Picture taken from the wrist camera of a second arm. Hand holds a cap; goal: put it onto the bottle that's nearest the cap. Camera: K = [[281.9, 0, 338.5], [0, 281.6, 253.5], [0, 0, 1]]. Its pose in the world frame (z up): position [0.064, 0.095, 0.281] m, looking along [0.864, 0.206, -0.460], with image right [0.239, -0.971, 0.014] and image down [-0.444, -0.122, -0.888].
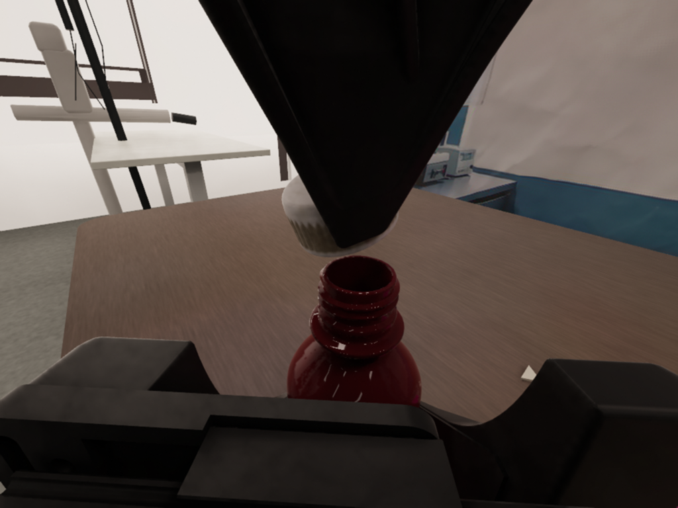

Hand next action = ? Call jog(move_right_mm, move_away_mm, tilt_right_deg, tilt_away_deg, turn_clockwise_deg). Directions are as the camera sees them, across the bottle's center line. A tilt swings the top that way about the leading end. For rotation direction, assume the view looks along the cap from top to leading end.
jog(4.4, 1.0, 17, 13, 0)
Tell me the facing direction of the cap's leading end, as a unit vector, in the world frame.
[0.26, -0.26, -0.93]
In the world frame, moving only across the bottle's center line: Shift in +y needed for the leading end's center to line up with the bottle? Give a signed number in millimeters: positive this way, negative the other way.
-4
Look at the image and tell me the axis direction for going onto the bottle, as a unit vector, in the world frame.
[0.00, 0.00, -1.00]
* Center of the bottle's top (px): [359, 272]
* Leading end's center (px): [347, 223]
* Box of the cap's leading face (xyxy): [299, 195, 398, 257]
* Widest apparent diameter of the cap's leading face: 104 px
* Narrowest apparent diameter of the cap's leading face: 55 px
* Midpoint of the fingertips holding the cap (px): [352, 207]
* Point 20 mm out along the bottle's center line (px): [362, 213]
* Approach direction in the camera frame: [-0.01, 0.89, 0.46]
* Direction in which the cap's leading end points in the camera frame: [0.30, 0.74, 0.60]
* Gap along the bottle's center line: 17 mm
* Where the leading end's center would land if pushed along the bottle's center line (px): [345, 273]
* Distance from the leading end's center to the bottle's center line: 4 mm
